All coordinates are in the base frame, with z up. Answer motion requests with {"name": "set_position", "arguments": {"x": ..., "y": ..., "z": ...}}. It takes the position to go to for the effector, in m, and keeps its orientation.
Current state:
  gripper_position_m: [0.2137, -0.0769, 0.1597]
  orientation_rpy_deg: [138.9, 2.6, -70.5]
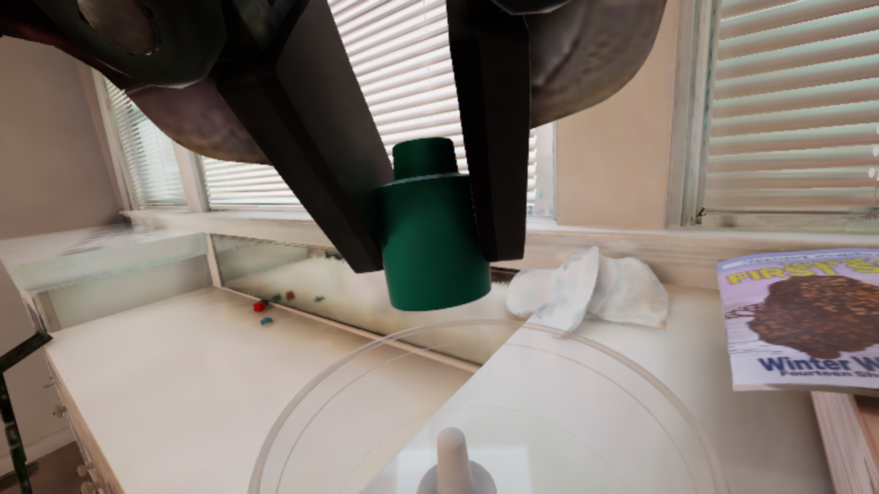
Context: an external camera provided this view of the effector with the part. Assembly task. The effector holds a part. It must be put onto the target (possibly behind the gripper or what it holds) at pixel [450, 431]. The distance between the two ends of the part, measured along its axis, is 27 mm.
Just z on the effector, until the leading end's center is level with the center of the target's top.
{"name": "set_position", "arguments": {"x": 0.2137, "y": -0.0769, "z": 0.1277}}
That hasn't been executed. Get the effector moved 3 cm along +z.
{"name": "set_position", "arguments": {"x": 0.2137, "y": -0.0769, "z": 0.1897}}
